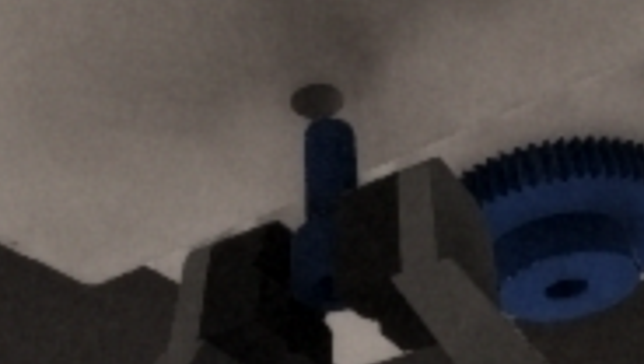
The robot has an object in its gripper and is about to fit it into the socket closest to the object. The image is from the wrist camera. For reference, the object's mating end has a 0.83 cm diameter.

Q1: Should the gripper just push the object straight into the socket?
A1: Not yet. Swing the object's tail end 4° to the far side, pivoting on its leading end. Shift the object 2 mm left. Then slide it straight in.
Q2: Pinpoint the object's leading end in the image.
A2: x=329, y=134
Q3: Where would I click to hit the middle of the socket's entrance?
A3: x=317, y=102
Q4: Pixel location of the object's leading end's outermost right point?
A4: x=355, y=132
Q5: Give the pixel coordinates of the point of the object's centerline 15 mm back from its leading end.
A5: x=334, y=208
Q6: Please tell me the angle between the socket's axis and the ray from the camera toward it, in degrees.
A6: 50
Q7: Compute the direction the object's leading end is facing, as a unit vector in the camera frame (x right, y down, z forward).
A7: [-0.07, -0.73, 0.68]
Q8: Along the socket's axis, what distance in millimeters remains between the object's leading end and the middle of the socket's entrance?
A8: 7 mm
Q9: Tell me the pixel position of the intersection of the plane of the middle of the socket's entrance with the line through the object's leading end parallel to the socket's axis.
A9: x=327, y=102
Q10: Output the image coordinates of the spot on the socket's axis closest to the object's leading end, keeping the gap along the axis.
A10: x=319, y=134
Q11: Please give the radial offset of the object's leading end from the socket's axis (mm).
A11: 2
